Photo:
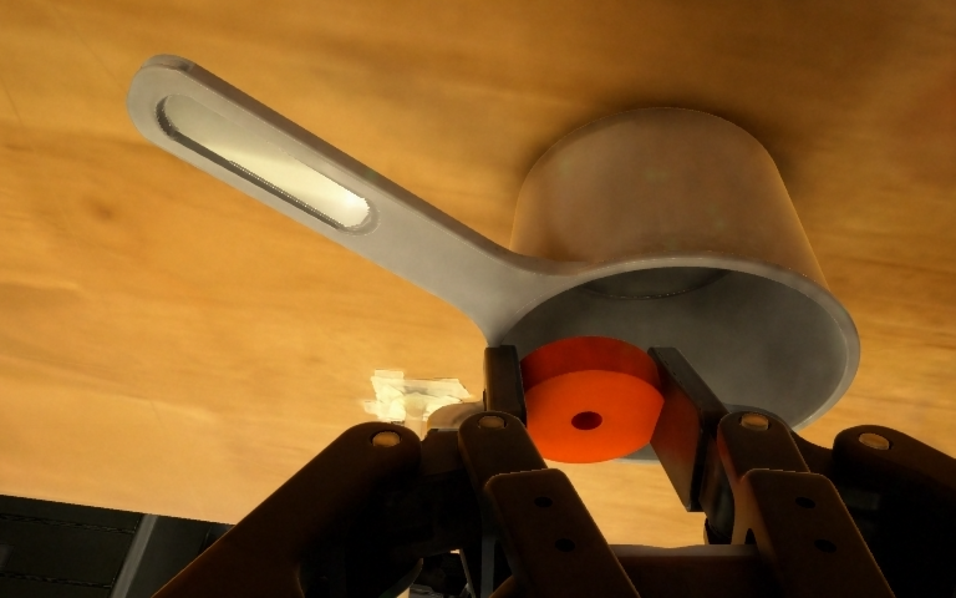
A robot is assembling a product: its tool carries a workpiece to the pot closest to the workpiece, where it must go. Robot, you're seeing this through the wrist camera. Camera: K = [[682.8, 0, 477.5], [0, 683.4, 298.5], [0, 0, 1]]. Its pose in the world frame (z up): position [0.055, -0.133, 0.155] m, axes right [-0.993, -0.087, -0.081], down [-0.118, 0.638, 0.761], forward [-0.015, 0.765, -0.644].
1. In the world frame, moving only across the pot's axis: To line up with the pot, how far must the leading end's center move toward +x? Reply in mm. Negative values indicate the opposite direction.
-19.1
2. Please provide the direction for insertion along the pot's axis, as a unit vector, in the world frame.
[0.00, 0.00, -1.00]
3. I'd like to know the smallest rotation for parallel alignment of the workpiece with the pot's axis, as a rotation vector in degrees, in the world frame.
[-6, 4, 0]
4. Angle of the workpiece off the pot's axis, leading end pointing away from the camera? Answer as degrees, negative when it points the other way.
4
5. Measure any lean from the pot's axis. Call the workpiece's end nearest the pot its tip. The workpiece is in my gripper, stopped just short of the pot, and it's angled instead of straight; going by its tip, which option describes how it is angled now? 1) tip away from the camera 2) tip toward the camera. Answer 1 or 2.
1
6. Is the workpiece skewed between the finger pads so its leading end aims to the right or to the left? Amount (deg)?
Right, 1°
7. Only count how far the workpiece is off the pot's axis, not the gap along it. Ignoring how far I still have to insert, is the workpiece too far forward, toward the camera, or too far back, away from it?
It's too far forward.
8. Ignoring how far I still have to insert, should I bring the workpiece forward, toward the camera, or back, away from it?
I should bring it back.
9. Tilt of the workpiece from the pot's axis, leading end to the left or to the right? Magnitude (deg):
Left, 6°
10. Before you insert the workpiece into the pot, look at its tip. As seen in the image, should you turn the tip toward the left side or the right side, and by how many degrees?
The right side, 6 degrees
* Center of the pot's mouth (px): [661, 381]
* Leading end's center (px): [582, 386]
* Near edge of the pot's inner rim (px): [662, 267]
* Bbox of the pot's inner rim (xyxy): [495, 266, 846, 460]
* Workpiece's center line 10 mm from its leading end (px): [587, 421]
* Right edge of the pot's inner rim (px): [844, 374]
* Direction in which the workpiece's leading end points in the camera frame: [0.00, -0.70, 0.72]
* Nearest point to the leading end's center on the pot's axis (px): [662, 392]
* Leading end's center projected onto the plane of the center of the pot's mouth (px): [582, 376]
